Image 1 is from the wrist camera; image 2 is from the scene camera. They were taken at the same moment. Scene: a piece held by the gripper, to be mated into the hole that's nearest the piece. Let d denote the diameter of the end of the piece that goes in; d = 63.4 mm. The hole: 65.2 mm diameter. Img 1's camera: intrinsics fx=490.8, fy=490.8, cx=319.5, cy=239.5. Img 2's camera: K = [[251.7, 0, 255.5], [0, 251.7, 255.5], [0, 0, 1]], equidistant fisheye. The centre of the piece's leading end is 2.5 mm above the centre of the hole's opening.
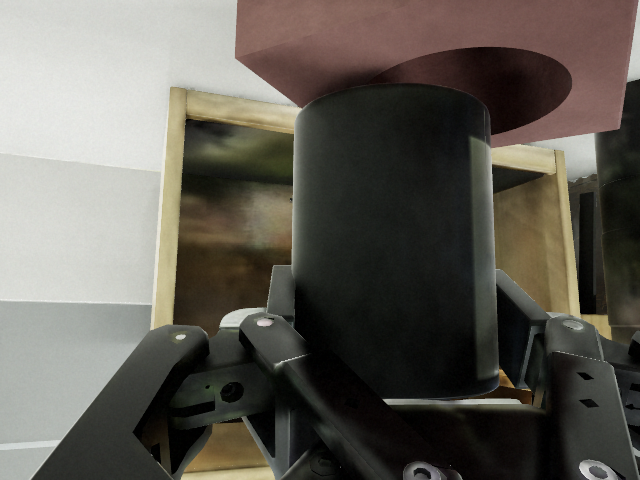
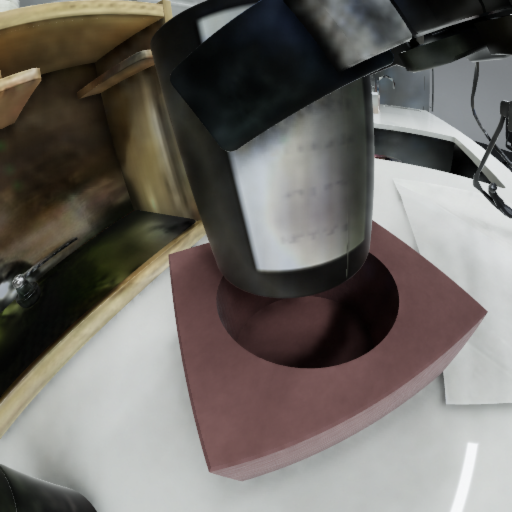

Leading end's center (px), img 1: (389, 118)
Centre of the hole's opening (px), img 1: (457, 103)
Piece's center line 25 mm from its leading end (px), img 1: (389, 193)
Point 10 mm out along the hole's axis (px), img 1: (458, 133)
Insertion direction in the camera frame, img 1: [0.01, -0.99, 0.17]
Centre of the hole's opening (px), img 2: (308, 285)
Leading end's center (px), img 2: (292, 245)
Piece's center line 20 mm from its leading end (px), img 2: (286, 201)
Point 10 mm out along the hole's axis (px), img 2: (309, 262)
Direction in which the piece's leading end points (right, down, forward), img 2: [0.18, 0.80, 0.58]
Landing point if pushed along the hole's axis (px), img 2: (292, 250)
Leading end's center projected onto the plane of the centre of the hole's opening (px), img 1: (389, 111)

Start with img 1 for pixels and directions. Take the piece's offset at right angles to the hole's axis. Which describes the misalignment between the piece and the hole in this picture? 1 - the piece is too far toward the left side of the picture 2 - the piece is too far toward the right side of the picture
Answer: 1

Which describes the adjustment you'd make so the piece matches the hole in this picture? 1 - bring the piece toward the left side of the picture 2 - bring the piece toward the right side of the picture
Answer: 2

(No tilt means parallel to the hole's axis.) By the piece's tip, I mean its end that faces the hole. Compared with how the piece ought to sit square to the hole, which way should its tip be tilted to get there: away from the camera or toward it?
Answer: Away from the camera

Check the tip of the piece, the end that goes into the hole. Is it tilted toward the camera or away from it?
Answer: Toward the camera

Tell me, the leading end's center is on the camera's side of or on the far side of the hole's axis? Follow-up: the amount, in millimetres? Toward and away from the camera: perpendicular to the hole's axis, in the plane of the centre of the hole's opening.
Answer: 2.0 mm to the far side

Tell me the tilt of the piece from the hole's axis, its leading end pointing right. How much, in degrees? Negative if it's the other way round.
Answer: 0.6
